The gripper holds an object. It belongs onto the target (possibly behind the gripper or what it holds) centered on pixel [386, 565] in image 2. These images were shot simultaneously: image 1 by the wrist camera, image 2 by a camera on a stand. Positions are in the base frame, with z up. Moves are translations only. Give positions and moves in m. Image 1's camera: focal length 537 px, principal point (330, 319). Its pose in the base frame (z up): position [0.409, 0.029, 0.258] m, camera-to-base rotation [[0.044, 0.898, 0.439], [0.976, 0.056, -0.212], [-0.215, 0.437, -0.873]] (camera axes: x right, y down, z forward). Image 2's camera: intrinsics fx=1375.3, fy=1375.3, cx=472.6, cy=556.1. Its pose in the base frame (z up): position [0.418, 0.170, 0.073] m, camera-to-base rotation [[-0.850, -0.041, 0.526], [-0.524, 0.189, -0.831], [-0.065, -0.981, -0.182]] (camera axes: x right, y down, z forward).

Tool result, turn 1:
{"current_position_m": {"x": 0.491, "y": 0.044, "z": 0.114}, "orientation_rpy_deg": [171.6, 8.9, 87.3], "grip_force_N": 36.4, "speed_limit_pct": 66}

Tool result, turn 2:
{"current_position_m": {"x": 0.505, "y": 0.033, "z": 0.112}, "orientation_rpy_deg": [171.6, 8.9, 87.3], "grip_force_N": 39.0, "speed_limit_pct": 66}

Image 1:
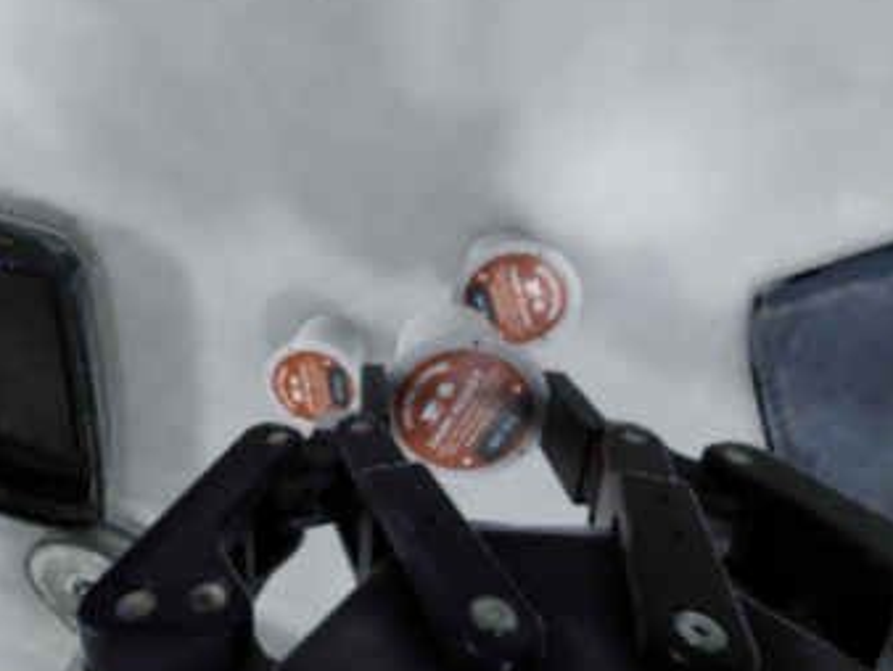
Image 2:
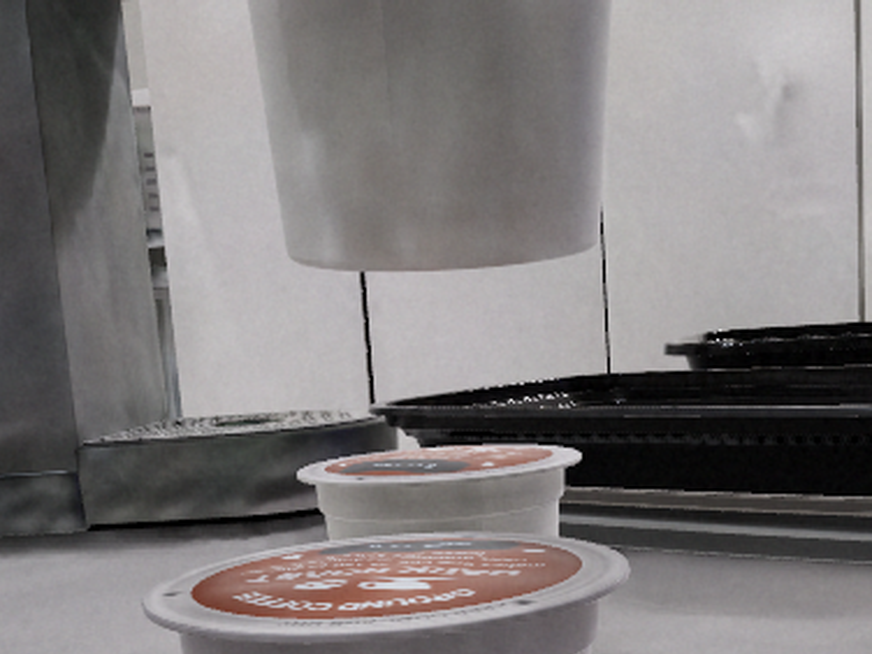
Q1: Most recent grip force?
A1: 39.0 N
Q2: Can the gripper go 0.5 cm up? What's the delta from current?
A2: {"x": 0.000, "y": 0.000, "z": 0.005}
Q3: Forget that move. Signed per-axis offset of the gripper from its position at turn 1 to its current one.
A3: {"x": 0.014, "y": -0.011, "z": -0.002}
